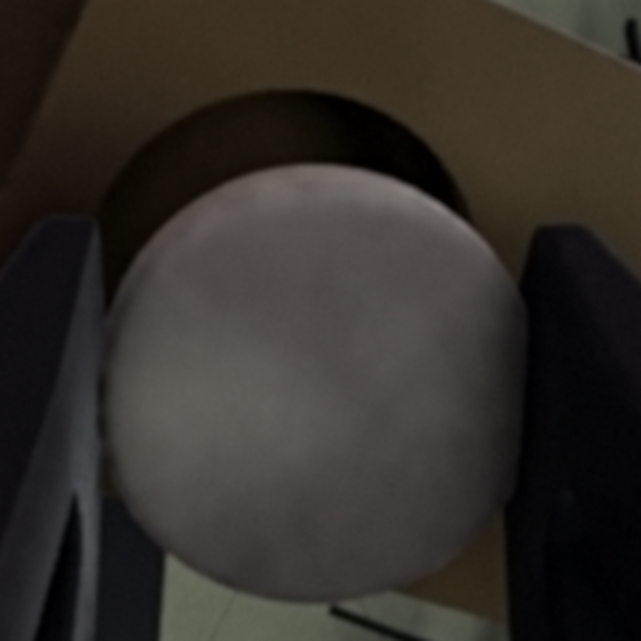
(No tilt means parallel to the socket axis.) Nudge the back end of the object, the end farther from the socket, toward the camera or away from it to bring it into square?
Away from it

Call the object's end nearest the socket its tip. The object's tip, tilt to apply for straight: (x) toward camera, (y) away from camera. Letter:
x

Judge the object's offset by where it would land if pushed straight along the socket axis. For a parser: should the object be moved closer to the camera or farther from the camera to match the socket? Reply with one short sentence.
It should be moved closer to the camera.

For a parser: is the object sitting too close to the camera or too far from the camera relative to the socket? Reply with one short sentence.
It is too far from the camera.
